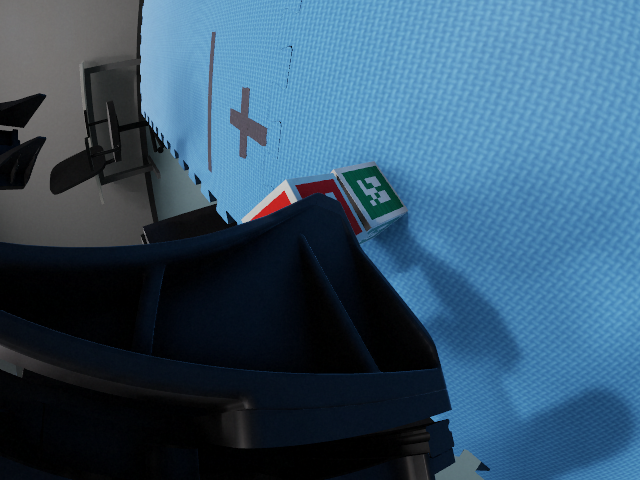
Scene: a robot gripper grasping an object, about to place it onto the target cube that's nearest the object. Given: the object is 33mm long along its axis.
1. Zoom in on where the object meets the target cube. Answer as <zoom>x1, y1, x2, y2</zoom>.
<zoom>270, 100, 440, 270</zoom>
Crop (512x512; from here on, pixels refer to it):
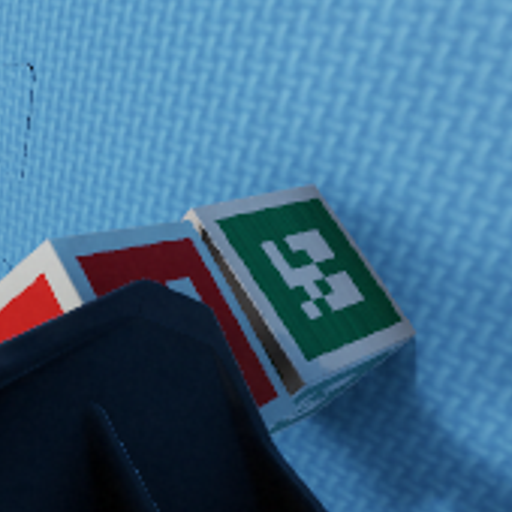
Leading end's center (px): (168, 361)
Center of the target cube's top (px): (194, 348)
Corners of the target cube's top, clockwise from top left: (189, 206), (306, 385), (197, 474), (103, 318)
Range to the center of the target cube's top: 14.0 cm
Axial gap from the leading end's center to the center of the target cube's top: 6.2 mm
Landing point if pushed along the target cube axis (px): (196, 351)
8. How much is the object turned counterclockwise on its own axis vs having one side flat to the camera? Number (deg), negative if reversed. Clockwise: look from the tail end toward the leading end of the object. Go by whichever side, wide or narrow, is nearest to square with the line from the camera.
10
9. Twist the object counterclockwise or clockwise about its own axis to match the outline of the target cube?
Counterclockwise
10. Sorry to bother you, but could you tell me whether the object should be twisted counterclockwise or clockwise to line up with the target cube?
Counterclockwise
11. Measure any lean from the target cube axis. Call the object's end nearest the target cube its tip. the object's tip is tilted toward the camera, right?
no
